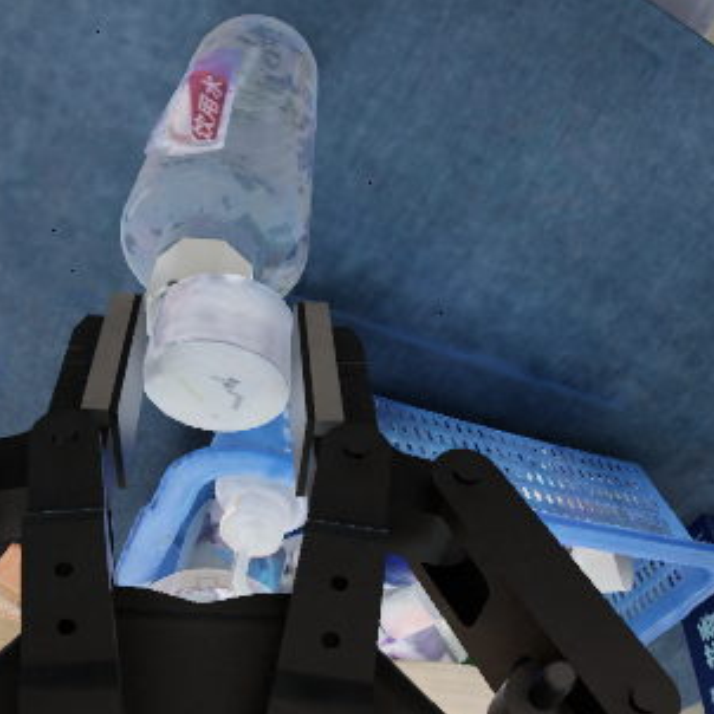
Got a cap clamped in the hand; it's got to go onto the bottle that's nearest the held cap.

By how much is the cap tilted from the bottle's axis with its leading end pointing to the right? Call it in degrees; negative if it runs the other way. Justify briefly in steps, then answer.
Leading end at [225, 320]
20 mm back along its center line: [215, 386]
If it were straight, that would be at [215, 380]
The difference has a component of 1.5 px to the right
At about 4.57 px/mm, that's 1.5 / 4.57 = 0.3 mm
Its rear end leans asin(0.3 / 20) = 1° that way, so its leading end points to the left
=> -1
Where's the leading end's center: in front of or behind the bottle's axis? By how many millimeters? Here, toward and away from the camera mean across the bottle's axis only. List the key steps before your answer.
Leading end at [225, 320], bottle at [193, 321]
Gap along the axis ≈ 5.0 mm
Pushed straight on, it lands at [228, 306]
Its miss has a component of 21.7 px toward the viewer
Scale that way ≈ 3.04 px/mm
Offset = 21.7 / 3.04 = 7.1 mm
=> In front, 7.1 mm
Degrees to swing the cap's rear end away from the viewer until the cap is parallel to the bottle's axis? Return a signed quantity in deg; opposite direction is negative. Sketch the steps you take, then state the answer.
If it were straight, the cap would be seen about 42° from end-on
It's seen about 48° from end-on
Its rear end leans 48 - 42 = 6° away from the viewer, so its leading end points toward the viewer
=> -6
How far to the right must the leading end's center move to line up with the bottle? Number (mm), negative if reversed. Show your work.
Leading end at [225, 320], bottle at [193, 321]
Gap along the axis ≈ 5.0 mm
Pushed straight on, it lands at [228, 306]
Its miss has a component of 30.7 px to the right
Scale that way ≈ 4.07 px/mm
Offset = 30.7 / 4.07 = 7.5 mm
=> -7.5
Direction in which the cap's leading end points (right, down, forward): [0.07, -0.64, 0.77]
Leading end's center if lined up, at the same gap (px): [190, 335]
